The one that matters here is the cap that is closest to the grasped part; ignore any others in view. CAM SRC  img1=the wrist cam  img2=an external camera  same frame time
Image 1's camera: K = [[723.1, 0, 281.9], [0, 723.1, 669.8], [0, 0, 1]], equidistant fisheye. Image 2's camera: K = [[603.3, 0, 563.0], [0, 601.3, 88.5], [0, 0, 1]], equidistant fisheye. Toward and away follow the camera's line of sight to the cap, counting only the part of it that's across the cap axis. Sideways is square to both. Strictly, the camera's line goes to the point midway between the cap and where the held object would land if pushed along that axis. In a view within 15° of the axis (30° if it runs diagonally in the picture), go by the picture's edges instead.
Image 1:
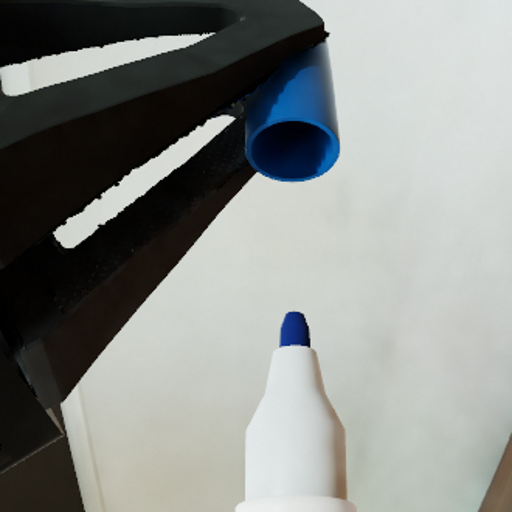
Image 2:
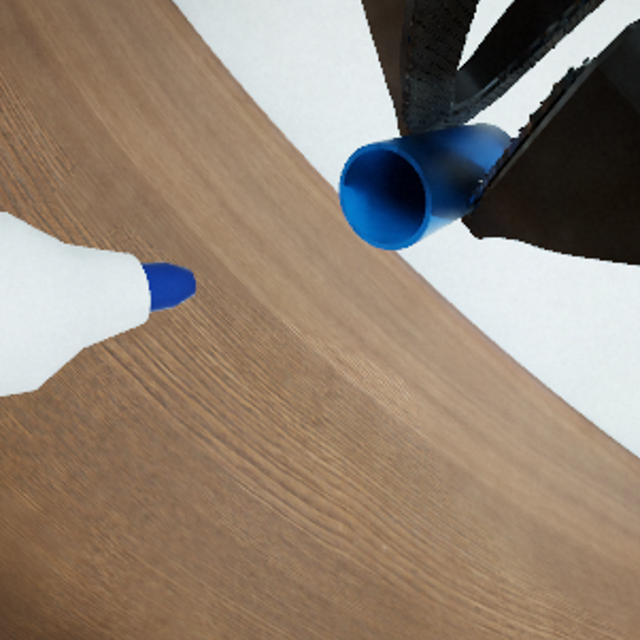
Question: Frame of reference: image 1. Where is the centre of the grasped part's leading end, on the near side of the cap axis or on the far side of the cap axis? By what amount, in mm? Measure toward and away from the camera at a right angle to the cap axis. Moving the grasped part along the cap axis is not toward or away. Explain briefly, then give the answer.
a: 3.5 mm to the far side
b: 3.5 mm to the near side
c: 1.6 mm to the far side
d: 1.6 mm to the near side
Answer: Image 1: leading end at (294, 310), cap at (292, 150)
Image 2: leading end at (194, 281), cap at (383, 197)
Let g be the gap along the axis, d the offset away from image 1's camera, and s the offset to the right in image 1
s ≈ -0.3 mm
In image 1 it looks 22.2 mm out along the axis: 0.65 g + 0.76 d = 22.2
In image 2 it looks 1.4 mm across the axis (down is positive): -0.93 d + 0.38 s = 1.4
Solving: g = 36.1 mm, d = -1.6 mm
Answer: d
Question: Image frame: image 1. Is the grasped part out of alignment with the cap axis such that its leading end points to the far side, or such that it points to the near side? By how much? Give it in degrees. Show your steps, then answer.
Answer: If it were straight, the grasped part would be seen about 54° from end-on
It's seen about 64° from end-on
Its back end leans 64 - 54 = 10° to the far side, so its leading end points to the near side
Answer: near side, 10°
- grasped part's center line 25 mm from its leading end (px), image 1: (295, 487)
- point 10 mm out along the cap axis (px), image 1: (293, 190)
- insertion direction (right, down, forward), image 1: [-0.01, -0.99, 0.14]
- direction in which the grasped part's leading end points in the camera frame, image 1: [0.00, -1.00, -0.05]
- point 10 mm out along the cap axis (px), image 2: (341, 212)
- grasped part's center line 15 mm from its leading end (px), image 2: (42, 298)
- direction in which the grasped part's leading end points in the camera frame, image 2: [0.36, 0.11, 0.93]
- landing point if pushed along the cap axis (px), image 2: (391, 205)
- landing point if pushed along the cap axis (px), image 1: (290, 143)
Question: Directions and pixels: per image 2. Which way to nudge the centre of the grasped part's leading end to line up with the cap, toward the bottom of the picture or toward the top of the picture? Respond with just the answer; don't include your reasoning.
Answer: up
